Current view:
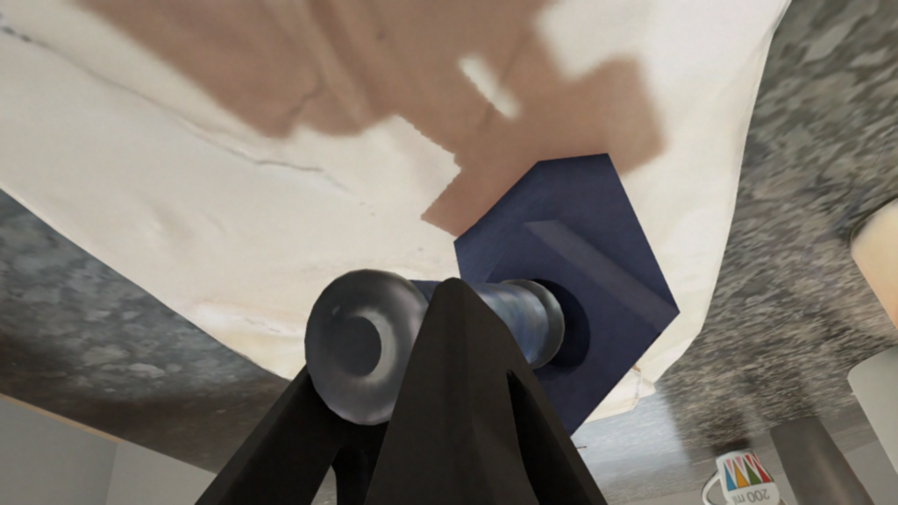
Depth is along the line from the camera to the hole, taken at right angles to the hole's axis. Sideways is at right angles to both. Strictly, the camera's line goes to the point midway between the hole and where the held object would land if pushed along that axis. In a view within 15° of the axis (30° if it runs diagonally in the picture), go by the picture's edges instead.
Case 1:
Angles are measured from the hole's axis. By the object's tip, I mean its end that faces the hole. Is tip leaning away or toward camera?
away
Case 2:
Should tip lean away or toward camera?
toward
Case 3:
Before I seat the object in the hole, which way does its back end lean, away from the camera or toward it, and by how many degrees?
Toward the camera, by 7 degrees.
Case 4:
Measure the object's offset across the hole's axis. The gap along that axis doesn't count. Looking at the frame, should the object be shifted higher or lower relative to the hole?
Lower
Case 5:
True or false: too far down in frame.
False
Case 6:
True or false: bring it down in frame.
True
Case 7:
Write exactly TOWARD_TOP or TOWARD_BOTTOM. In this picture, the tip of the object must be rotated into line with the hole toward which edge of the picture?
TOWARD_TOP
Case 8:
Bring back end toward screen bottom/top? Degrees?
Toward screen bottom, 6°
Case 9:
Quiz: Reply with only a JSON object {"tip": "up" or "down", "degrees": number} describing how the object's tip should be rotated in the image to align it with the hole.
{"tip": "up", "degrees": 6}
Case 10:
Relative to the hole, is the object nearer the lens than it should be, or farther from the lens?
Farther
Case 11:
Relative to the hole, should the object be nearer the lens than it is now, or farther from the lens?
Nearer
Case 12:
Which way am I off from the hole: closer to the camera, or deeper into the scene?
Deeper into the scene.
